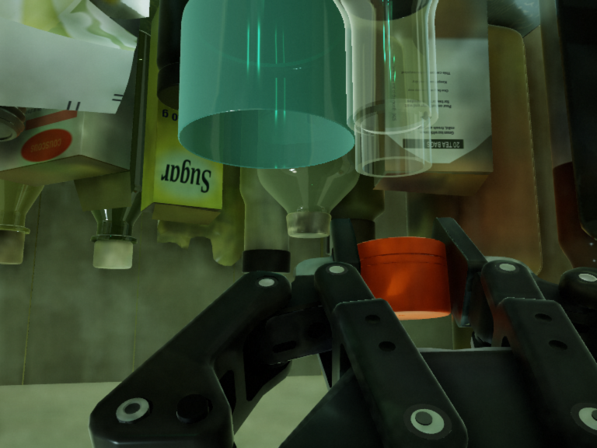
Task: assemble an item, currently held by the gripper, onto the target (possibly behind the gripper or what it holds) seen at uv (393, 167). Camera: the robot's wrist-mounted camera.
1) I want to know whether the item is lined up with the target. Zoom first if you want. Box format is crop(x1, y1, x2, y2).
crop(250, 80, 520, 350)
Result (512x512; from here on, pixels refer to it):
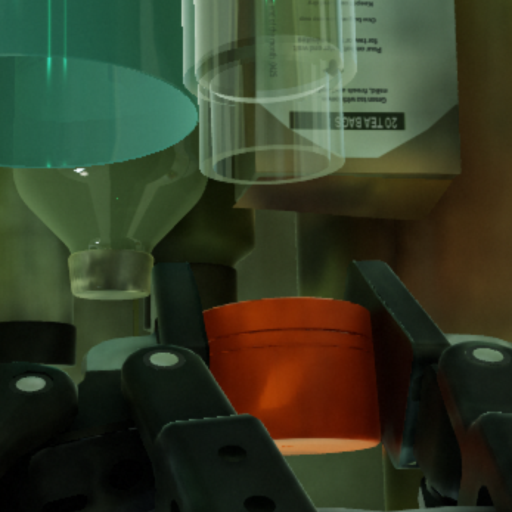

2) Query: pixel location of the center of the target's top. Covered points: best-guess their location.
(271, 166)

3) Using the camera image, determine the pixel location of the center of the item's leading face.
(277, 319)

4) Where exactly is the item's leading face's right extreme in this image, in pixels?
(369, 314)

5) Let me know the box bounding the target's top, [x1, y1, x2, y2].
[199, 144, 343, 184]

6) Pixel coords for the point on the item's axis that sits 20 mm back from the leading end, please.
(285, 433)

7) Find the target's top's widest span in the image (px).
144 px

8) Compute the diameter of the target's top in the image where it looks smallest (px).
39 px

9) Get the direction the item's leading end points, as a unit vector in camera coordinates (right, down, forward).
[-0.01, -0.96, 0.28]

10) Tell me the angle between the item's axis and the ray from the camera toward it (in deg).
77 degrees

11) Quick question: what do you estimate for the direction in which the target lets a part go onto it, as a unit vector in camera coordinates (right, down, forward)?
[0.00, -0.99, 0.16]

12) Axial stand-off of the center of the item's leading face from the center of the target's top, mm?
28 mm

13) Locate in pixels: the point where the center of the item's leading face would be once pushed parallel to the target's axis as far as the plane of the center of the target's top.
(272, 165)

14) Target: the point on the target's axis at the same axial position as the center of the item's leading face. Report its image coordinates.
(275, 319)

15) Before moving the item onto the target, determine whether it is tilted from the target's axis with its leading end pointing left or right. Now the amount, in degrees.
Left, 2 degrees

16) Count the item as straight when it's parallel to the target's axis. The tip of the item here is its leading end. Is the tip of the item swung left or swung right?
It's swung left.

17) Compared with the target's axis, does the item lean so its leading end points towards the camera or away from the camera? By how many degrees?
Away, 7 degrees

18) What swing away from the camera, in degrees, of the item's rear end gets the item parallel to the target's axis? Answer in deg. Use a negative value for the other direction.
7

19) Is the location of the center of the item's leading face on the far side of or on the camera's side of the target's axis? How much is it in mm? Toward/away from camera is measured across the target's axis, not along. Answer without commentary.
0 mm
